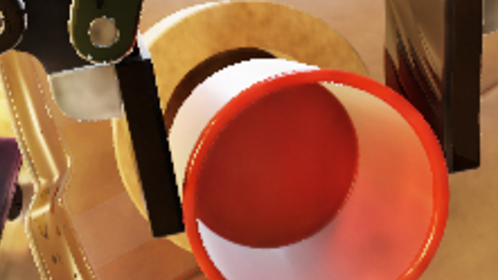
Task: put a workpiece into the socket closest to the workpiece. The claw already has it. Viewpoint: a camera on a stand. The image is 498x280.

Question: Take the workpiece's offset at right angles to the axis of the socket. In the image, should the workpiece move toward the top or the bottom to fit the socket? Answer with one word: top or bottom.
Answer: top

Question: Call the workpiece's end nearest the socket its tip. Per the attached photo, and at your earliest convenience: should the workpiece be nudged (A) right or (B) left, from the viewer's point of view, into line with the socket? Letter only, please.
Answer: A

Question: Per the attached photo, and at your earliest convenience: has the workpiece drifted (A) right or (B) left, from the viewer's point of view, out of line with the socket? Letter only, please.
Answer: B

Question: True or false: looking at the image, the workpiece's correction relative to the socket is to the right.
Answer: True
